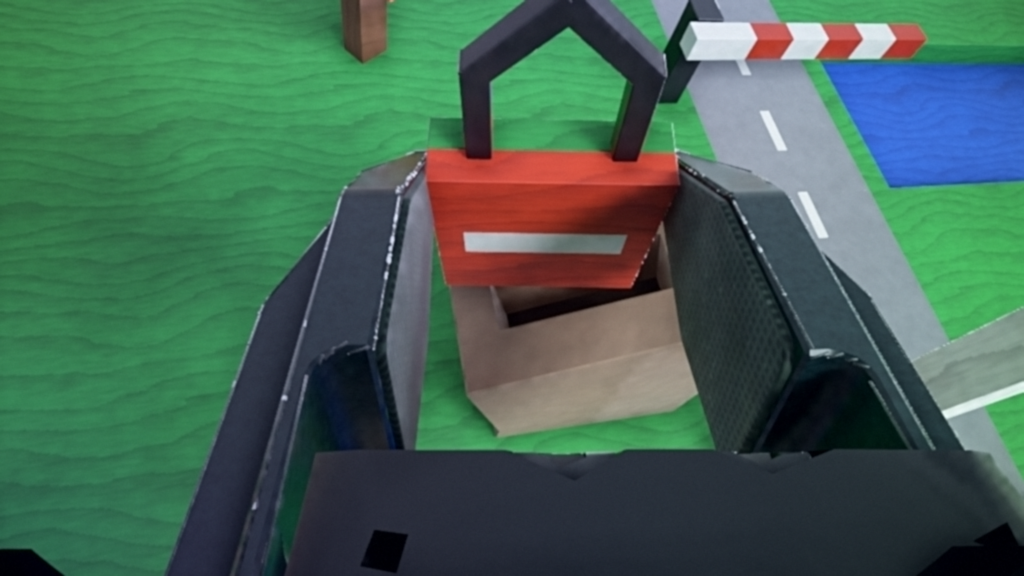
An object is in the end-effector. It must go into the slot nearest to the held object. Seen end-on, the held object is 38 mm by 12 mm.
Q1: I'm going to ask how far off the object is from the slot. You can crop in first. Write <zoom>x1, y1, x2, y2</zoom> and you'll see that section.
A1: <zoom>320, 0, 890, 570</zoom>
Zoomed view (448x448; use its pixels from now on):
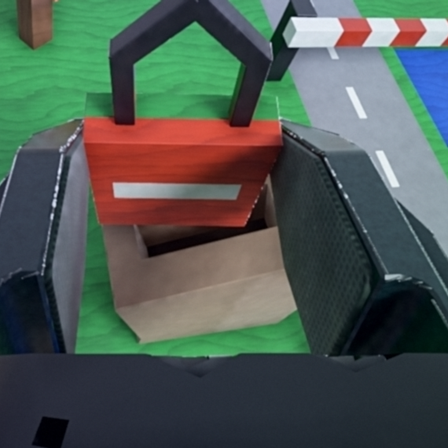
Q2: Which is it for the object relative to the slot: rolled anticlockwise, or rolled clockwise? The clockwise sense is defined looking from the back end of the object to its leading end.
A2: Clockwise
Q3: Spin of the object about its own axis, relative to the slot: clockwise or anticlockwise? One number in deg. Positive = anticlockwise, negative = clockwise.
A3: -11.5
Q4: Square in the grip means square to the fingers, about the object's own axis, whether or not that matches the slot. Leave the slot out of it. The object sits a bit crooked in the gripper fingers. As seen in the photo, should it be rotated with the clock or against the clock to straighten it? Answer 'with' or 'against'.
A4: against
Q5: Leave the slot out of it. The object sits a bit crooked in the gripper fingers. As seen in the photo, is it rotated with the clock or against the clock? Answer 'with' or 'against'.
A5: with
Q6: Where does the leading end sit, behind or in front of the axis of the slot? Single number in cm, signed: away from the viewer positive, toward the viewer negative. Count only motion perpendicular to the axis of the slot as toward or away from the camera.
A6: 0.24
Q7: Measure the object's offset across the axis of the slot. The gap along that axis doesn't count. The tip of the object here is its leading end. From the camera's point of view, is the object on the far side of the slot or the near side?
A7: The far side
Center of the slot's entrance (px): (204, 221)
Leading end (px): (171, 204)
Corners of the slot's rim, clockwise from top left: (132, 217), (267, 183), (281, 225), (140, 260)
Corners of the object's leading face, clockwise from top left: (100, 183), (241, 186), (244, 226), (98, 224)
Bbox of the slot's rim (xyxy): [132, 183, 281, 260]
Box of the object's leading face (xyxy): [98, 183, 244, 226]
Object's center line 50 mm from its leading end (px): (187, 75)
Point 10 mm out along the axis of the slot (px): (201, 204)
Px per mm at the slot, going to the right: 3.6
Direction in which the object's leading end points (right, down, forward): [-0.02, 0.40, 0.92]
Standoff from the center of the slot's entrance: 0.95 cm
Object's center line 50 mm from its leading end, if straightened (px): (132, 73)
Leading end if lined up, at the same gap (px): (201, 205)
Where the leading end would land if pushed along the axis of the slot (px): (176, 220)
